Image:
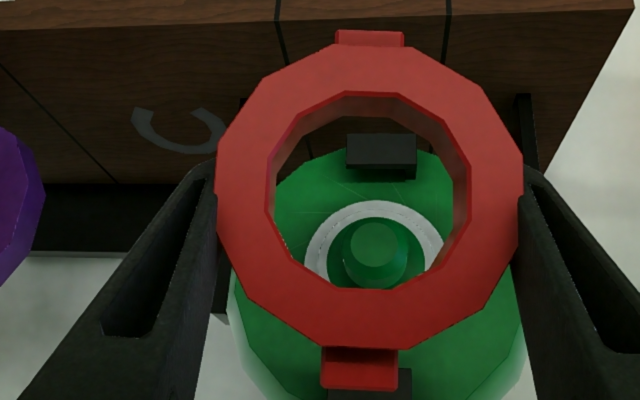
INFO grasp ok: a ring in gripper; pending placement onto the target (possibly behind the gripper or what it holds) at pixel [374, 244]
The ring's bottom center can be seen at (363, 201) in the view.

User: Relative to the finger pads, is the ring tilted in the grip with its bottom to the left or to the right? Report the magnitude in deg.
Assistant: Left, 1 degree
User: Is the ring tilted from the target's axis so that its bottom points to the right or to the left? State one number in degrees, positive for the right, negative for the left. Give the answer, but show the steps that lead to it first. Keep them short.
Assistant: Bottom at (363, 201)
10 mm back along its center line: (366, 192)
If it were straight, that would be at (361, 182)
The difference has a component of 4.4 px to the right
At about 4.83 px/mm, that's 4.4 / 4.83 = 0.9 mm
Its upper end leans asin(0.9 / 10) = 5° that way, so its bottom points to the left
Answer: -5
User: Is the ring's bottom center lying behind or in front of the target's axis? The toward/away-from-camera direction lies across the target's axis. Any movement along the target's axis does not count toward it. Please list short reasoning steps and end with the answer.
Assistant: Bottom at (363, 201), target at (374, 244)
Gap along the axis ≈ 43.0 mm
Pushed straight on, it lands at (369, 262)
Its miss has a component of 17.5 px toward the viewer
Scale that way ≈ 3.21 px/mm
Offset = 17.5 / 3.21 = 5.5 mm
Answer: In front
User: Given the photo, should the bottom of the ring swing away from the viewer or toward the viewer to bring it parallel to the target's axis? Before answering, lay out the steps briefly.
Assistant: Bottom at (363, 201)
10 mm back along its center line: (366, 192)
If it were straight, that would be at (361, 182)
The difference has a component of 10.3 px toward the viewer
At about 4.33 px/mm, that's 10.3 / 4.33 = 2.4 mm
Its upper end leans asin(2.4 / 10) = 14° that way, so its bottom points away from the viewer
Answer: Toward
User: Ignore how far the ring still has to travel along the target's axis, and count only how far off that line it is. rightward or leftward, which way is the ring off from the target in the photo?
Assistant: leftward
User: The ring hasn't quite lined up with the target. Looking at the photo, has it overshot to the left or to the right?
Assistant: It has overshot to the left.
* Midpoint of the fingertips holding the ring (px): (364, 179)
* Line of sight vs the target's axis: 20 degrees
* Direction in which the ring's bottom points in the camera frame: [0.01, 0.19, 0.98]
